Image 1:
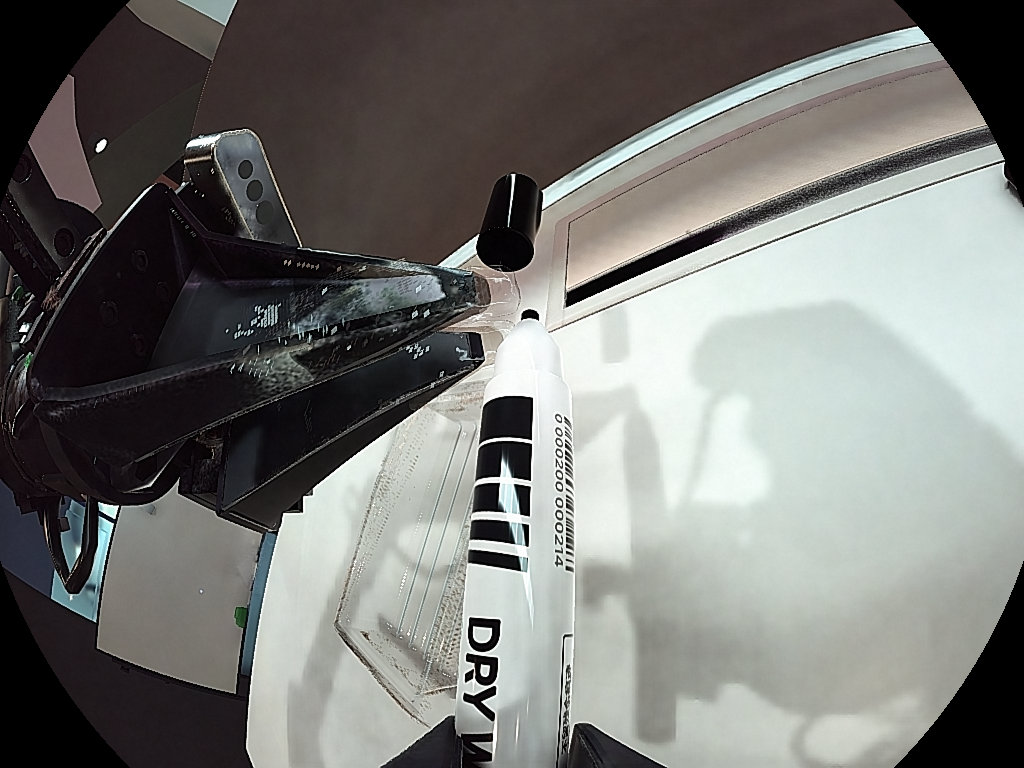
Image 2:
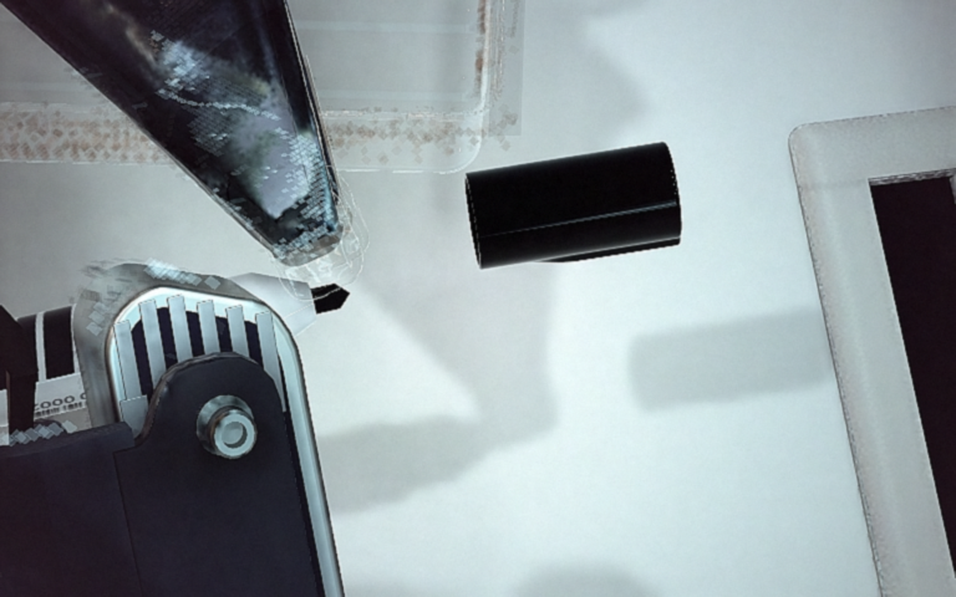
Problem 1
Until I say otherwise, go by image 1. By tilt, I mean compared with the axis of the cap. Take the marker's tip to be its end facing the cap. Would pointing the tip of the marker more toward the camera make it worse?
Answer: No
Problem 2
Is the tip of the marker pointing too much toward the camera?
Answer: No
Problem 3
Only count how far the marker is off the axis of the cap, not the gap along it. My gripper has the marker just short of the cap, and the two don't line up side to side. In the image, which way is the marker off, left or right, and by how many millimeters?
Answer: Right, 8.1 mm
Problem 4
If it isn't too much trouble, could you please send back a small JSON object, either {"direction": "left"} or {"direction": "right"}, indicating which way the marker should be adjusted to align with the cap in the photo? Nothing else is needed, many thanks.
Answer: {"direction": "left"}
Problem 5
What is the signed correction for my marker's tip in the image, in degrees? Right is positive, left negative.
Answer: 3°
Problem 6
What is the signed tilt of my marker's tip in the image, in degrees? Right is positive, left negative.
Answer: -3°
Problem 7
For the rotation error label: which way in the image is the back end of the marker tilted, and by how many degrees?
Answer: Right, 3°
